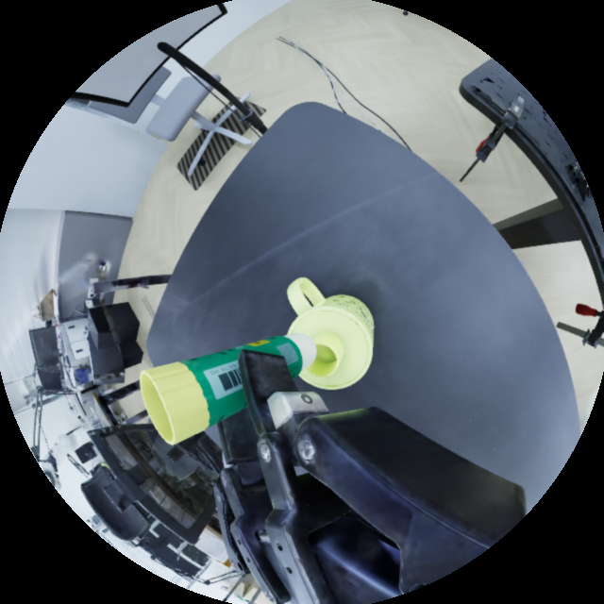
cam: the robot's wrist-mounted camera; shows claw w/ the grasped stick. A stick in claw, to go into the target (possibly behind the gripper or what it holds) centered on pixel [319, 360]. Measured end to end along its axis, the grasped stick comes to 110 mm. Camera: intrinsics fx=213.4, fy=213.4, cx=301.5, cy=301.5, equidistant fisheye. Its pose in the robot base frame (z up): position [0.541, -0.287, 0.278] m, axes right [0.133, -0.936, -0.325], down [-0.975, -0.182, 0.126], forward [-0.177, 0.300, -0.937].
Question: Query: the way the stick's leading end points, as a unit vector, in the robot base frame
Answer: [-0.05, -0.20, -0.98]
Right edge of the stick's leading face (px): (317, 352)
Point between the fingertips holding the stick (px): (244, 379)

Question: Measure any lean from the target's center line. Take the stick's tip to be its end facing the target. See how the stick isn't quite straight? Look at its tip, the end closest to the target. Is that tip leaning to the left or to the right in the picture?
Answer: Right

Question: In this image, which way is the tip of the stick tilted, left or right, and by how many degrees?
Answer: Right, 11 degrees

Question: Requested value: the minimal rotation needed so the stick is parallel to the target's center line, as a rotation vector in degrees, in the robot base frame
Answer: [11, -3, 0]

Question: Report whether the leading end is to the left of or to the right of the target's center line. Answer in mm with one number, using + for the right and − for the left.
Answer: -10.5
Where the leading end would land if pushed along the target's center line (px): (307, 343)
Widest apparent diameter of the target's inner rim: 34 px
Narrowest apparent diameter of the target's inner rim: 31 px
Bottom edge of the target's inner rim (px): (319, 375)

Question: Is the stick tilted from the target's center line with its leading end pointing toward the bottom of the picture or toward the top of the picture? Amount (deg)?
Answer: Down, 4 degrees

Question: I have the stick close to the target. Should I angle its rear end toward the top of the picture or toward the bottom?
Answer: Bottom
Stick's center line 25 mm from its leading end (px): (282, 358)

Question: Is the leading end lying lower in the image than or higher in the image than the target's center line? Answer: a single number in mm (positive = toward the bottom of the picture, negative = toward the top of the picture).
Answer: -12.9
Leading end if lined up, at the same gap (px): (315, 367)
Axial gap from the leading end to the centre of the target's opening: 13.5 mm
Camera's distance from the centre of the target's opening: 17.2 cm
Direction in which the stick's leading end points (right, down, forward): [0.50, -0.04, 0.87]
